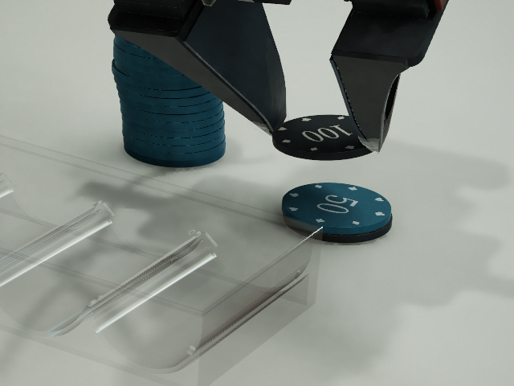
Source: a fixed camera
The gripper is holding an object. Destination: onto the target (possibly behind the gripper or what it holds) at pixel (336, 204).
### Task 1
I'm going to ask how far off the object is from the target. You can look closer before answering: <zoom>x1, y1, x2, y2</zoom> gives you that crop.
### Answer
<zoom>230, 80, 440, 290</zoom>
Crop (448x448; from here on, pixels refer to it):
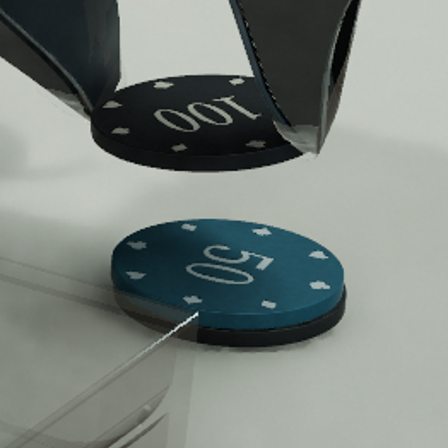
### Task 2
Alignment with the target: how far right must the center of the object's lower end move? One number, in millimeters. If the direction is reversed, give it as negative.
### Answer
+4.9
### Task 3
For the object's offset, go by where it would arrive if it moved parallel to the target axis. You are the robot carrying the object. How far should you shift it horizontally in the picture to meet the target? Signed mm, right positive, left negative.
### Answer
+4.9 mm
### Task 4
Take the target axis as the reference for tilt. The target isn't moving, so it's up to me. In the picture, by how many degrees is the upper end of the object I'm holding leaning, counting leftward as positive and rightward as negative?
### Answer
4.8°
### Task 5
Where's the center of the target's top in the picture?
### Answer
(227, 264)
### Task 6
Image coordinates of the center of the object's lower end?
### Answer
(208, 130)
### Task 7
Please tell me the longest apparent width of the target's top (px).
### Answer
233
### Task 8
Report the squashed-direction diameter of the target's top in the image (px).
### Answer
93
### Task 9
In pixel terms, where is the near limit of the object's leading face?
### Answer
(204, 172)
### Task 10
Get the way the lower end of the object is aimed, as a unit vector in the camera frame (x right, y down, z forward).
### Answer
[0.02, 0.93, 0.37]
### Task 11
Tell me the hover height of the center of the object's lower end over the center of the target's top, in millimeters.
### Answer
23.0
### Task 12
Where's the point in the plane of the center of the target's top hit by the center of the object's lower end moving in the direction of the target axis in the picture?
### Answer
(198, 259)
